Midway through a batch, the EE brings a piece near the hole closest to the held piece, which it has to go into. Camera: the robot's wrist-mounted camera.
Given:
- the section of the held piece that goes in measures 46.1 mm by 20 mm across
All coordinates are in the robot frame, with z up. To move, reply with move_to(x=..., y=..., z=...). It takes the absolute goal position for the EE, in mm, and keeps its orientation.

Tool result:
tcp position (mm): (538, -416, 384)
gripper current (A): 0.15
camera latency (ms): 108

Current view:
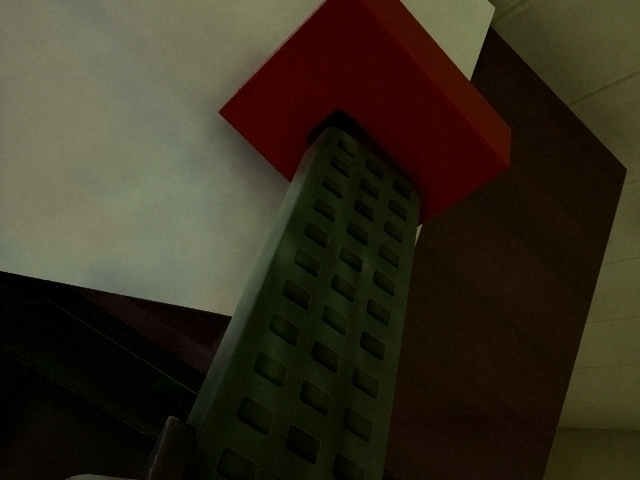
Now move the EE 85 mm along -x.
move_to(x=453, y=-416, z=384)
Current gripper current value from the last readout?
0.15 A
